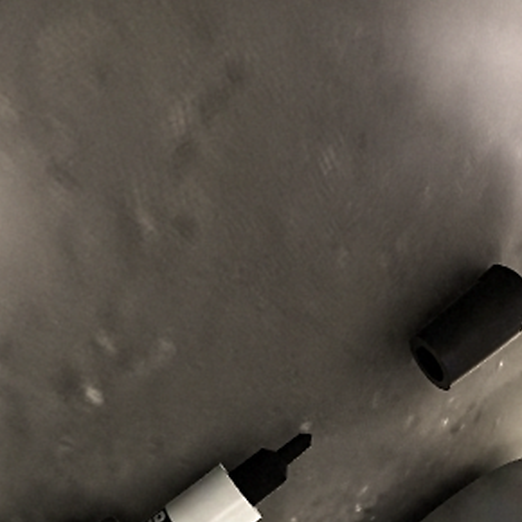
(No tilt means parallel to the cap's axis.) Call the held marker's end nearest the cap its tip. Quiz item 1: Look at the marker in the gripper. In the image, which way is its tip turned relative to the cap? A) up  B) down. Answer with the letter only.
A

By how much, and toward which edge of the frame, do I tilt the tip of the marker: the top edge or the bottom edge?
5° toward the bottom edge

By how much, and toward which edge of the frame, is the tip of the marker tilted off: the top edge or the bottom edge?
5° toward the top edge

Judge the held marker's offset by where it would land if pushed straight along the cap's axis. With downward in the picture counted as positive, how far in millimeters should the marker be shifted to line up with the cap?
+3.0 mm
